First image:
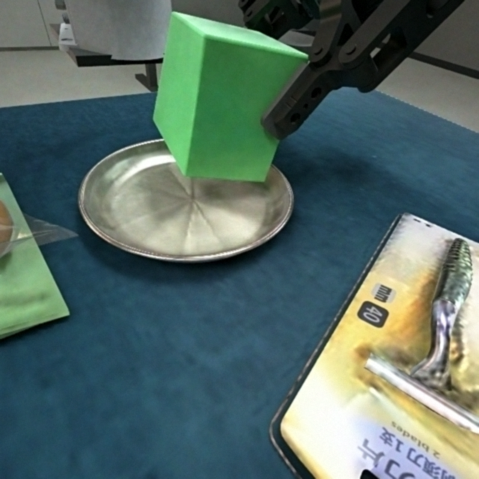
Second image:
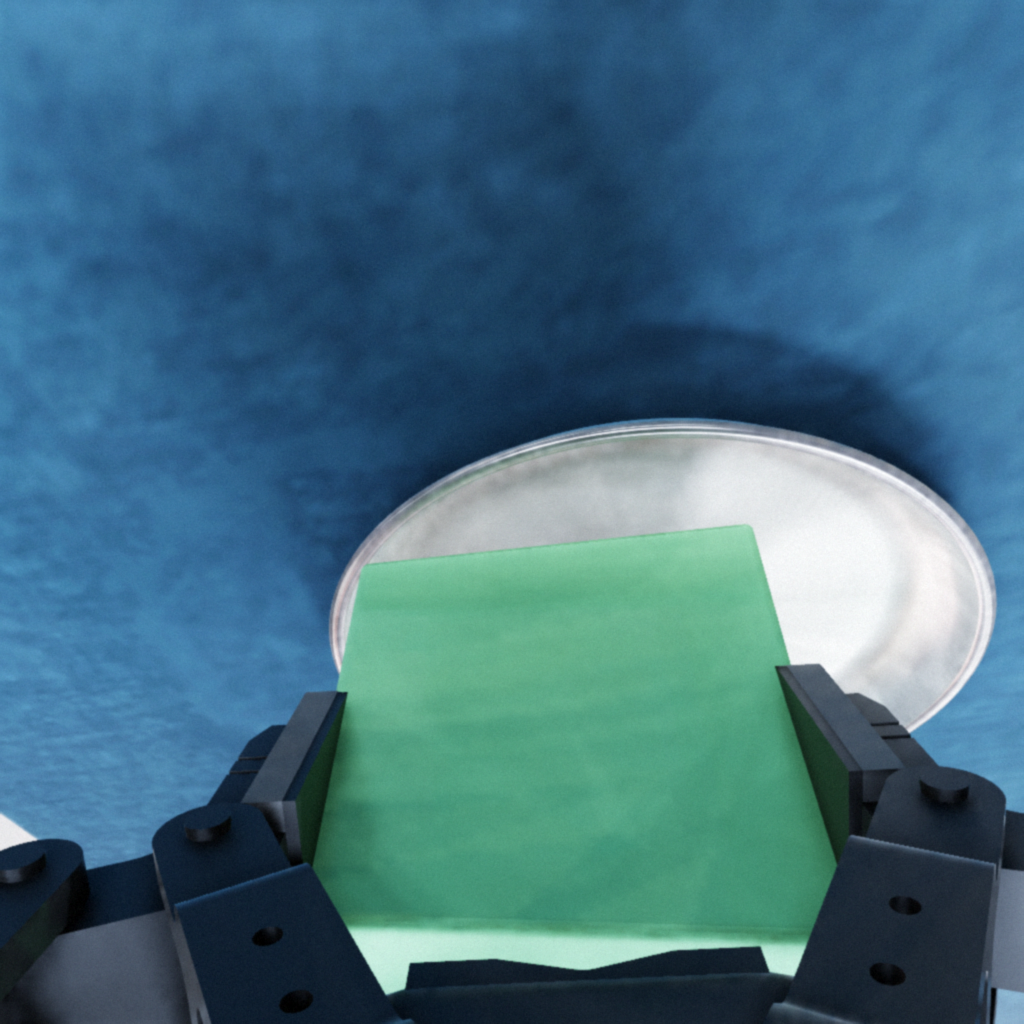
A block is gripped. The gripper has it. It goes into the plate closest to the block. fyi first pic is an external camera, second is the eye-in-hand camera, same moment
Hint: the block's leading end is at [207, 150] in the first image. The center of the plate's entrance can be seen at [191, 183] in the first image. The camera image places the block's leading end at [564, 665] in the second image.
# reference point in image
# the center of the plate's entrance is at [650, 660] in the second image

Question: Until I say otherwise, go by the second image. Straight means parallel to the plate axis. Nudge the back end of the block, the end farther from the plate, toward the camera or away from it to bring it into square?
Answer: Away from it
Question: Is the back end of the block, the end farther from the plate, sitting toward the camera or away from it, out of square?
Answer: Toward the camera
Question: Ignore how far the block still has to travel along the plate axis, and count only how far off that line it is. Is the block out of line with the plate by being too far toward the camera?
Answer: Yes
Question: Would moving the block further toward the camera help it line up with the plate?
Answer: No
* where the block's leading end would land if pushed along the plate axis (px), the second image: [562, 614]
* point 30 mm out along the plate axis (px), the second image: [663, 789]
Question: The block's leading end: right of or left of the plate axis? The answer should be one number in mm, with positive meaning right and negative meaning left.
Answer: -17.8
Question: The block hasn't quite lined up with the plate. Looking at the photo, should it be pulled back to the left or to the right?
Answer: It should be pulled back to the right.
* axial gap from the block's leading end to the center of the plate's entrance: 12.4 mm
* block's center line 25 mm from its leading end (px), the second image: [575, 763]
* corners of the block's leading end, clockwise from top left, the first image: [152, 119], [224, 131], [264, 182], [183, 178]
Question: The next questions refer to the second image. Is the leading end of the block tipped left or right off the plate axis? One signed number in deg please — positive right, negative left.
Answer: -4
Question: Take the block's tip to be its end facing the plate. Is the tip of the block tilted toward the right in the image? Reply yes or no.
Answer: no
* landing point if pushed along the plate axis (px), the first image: [207, 166]
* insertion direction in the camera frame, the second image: [0.01, -0.74, 0.67]
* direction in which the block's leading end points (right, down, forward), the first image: [-0.35, 0.70, 0.62]
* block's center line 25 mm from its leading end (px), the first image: [218, 116]
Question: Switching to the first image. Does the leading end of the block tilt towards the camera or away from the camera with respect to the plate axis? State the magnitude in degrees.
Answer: 1 deg towards
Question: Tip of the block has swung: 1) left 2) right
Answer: 1
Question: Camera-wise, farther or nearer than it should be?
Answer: Farther
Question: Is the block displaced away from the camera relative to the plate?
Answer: Yes
